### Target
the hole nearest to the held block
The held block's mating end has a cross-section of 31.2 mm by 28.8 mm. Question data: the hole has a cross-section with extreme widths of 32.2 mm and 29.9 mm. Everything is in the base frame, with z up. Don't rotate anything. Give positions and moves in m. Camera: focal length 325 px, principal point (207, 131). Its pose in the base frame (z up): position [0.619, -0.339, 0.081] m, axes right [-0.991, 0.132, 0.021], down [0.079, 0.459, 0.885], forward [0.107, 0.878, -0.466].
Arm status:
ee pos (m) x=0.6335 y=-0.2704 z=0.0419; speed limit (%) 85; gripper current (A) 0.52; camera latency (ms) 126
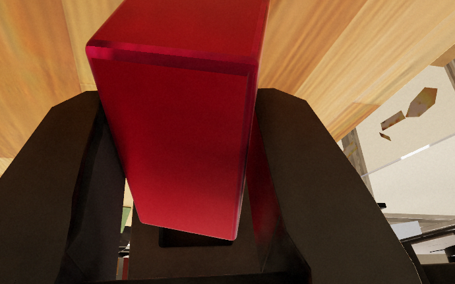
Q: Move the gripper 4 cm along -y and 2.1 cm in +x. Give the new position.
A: x=0.6545 y=-0.3104 z=0.0419

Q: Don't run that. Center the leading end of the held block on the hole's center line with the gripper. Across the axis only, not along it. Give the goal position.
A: x=0.6360 y=-0.2707 z=0.0383
